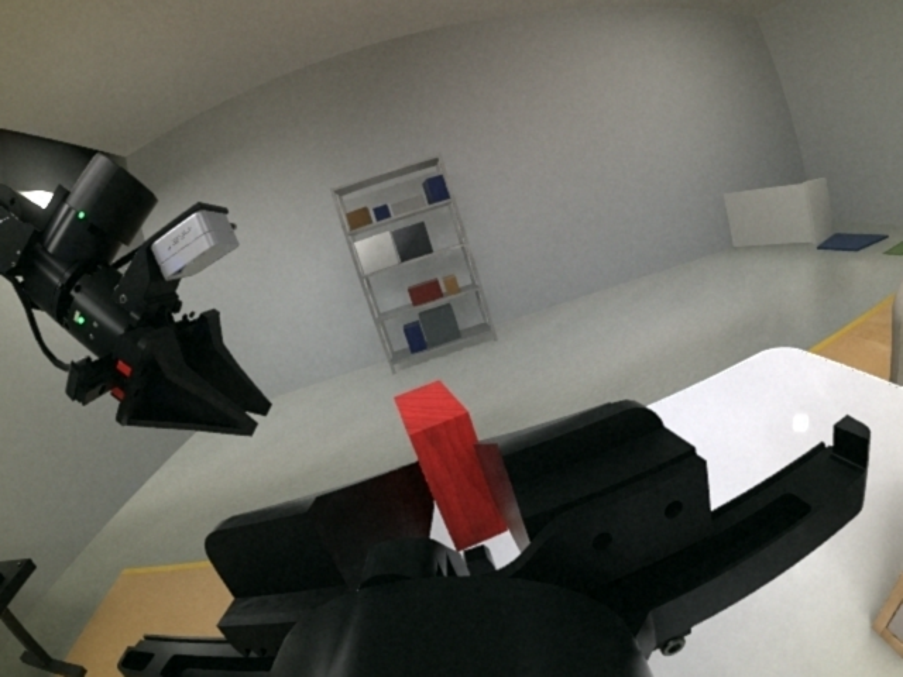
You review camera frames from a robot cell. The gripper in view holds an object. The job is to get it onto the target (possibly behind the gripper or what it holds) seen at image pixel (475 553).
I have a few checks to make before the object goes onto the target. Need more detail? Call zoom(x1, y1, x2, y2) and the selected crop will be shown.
zoom(380, 440, 540, 600)
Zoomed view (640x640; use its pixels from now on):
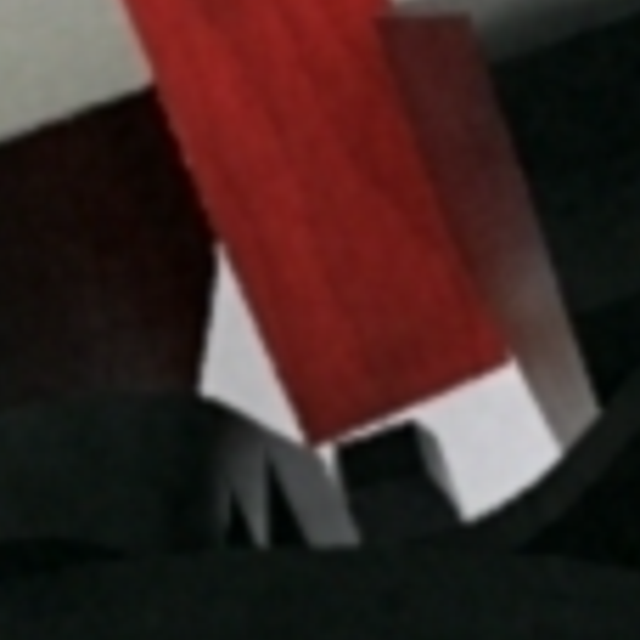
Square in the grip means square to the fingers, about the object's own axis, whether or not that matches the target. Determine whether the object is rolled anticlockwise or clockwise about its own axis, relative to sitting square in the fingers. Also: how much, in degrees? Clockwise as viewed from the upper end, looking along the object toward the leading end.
12° anticlockwise
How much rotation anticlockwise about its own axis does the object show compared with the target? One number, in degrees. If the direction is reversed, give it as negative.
+13
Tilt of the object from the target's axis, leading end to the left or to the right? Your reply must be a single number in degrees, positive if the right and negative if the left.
0
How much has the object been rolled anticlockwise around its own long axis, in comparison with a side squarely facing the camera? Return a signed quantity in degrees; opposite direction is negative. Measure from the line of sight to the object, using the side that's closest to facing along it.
+4
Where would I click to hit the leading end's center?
(348,293)
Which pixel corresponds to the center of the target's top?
(380,455)
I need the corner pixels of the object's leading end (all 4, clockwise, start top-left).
(213,230), (378,162), (513,365), (309,454)
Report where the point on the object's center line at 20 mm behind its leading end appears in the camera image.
(285,126)
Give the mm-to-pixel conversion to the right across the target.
9.8
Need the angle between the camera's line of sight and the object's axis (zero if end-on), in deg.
54
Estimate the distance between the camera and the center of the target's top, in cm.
17.7 cm
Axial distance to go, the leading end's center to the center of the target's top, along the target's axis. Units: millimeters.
22 mm
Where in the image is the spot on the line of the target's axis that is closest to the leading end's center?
(320,304)
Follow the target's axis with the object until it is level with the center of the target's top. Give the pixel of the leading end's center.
(406,445)
